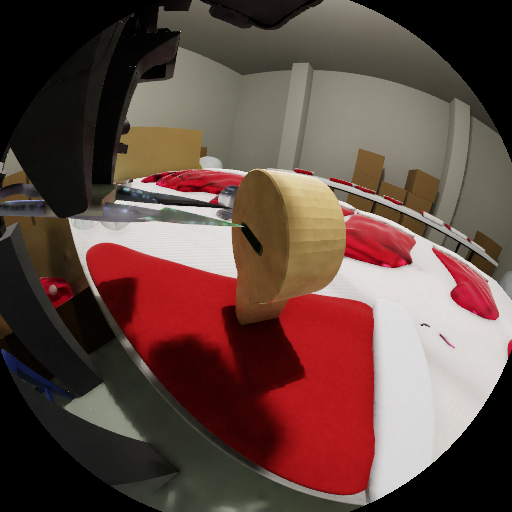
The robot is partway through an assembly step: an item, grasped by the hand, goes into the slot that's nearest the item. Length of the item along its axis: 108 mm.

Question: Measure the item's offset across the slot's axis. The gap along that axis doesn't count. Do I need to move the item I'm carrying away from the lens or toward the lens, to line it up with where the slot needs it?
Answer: I need to move it away from the lens.
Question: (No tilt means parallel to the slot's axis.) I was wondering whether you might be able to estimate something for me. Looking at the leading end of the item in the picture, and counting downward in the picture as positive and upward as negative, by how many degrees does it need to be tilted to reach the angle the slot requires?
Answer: -9°
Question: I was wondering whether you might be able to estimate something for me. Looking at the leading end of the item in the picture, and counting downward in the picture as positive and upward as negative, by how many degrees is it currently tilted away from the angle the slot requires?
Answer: +9°
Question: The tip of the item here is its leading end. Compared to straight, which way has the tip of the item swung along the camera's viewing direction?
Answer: Away from the camera
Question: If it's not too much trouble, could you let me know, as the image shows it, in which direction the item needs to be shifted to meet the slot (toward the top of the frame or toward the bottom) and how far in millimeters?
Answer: Toward the bottom of the frame, 8 mm
